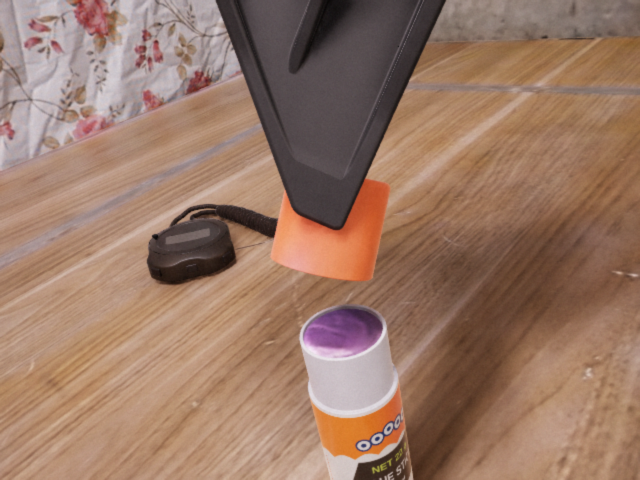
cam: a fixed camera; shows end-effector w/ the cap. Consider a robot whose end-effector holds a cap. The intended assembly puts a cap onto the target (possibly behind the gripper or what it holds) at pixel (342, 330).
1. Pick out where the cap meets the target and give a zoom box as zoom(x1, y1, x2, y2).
zoom(220, 150, 470, 400)
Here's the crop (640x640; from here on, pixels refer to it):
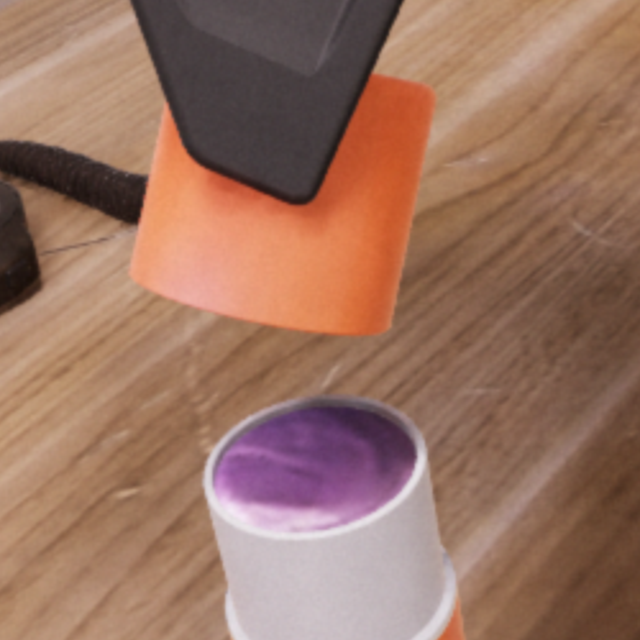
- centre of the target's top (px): (313, 460)
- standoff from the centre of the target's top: 21 mm
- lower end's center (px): (259, 299)

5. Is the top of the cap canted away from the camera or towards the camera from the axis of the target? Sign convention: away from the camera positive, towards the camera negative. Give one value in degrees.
21

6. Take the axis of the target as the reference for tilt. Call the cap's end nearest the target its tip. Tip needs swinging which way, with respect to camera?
Away from the camera.
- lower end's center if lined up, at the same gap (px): (280, 295)
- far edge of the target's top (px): (299, 395)
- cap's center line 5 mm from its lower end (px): (269, 251)
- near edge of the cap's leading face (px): (285, 329)
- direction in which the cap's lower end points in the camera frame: [-0.20, 0.97, 0.12]
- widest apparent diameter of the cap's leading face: 266 px
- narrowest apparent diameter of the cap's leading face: 46 px

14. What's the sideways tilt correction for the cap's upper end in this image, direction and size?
Left, 23°
